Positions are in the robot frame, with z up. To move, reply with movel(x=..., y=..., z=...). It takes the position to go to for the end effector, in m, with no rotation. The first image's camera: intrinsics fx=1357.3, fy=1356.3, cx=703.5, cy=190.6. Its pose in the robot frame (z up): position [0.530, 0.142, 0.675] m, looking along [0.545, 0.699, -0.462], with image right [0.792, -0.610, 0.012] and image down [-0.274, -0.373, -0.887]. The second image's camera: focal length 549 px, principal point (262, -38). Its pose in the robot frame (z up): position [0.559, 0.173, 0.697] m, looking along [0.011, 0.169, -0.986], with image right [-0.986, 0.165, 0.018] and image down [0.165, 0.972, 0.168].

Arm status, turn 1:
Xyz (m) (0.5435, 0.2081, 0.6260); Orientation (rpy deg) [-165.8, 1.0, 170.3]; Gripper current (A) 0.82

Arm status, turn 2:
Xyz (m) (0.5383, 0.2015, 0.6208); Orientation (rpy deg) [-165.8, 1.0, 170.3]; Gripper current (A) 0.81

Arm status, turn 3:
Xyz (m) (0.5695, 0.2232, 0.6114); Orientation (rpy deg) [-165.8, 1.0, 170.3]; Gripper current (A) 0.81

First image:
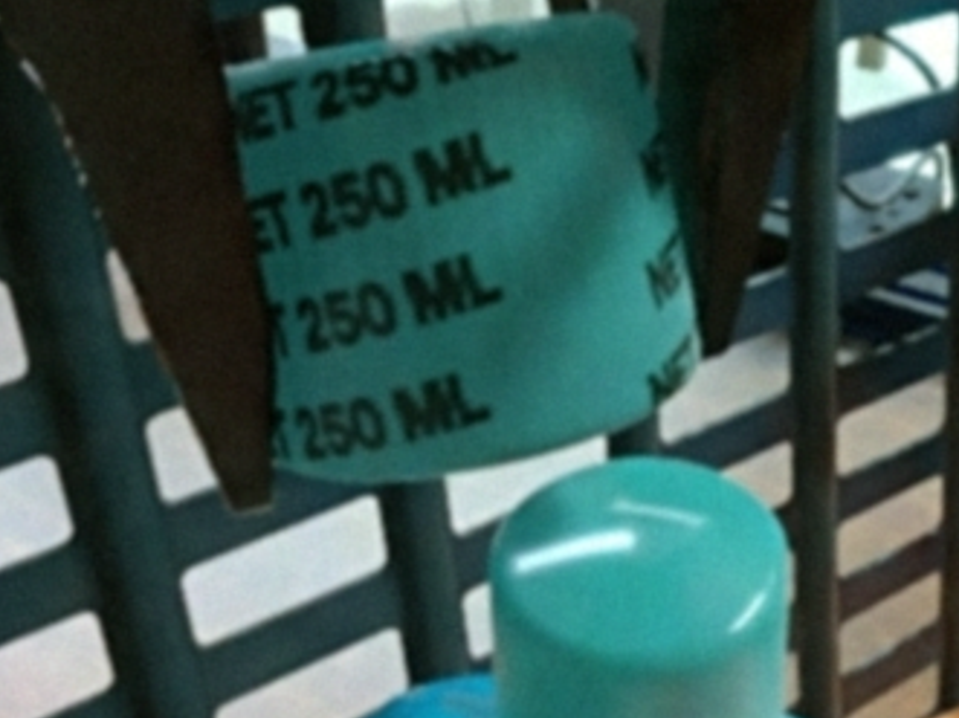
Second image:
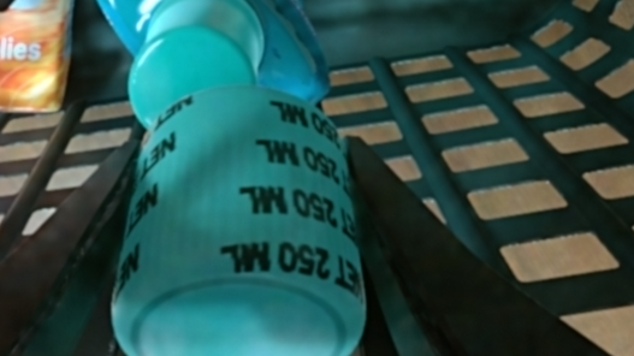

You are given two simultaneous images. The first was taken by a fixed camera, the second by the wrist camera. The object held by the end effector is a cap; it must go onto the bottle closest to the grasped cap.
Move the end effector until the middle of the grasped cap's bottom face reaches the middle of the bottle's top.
movel(x=0.5781, y=0.2157, z=0.5983)
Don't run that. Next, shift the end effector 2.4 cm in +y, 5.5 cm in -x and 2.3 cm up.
movel(x=0.5145, y=0.2472, z=0.6344)
